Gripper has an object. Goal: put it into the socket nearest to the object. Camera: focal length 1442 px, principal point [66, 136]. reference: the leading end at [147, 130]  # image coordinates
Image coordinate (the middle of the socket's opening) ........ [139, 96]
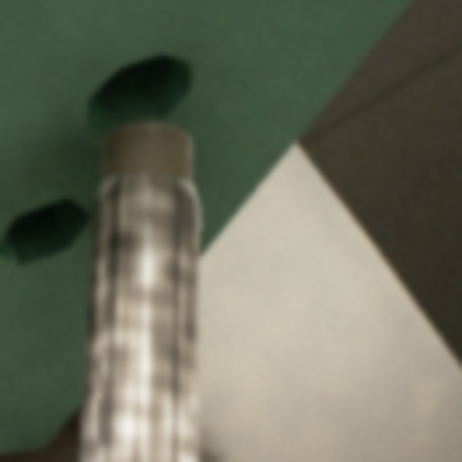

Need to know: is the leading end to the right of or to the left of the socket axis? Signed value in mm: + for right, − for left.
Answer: -0.9
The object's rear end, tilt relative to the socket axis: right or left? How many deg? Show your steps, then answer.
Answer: Leading end at [147, 130]
20 mm back along its center line: [142, 334]
If it were straight, that would be at [241, 297]
The difference has a component of 105.3 px left
At about 11.08 px/mm, that's 105.3 / 11.08 = 9.5 mm
Its rear end leans asin(9.5 / 20) = 28° that way, so its leading end points right
Answer: 28° left
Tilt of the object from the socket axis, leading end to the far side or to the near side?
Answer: near side
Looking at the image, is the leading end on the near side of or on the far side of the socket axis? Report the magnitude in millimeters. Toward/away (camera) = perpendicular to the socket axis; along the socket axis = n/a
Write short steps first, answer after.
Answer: Leading end at [147, 130], socket at [139, 96]
Gap along the axis ≈ 2.9 mm
Pushed straight in, it lands at [135, 108]
Its miss has a component of 8.7 px to the far side
Scale that way ≈ 5.6 px/mm
Offset = 8.7 / 5.6 = 1.6 mm
Answer: 1.6 mm to the far side
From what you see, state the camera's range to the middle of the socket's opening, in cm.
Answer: 14.0 cm
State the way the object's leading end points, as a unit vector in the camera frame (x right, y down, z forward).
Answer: [0.05, -0.93, 0.36]
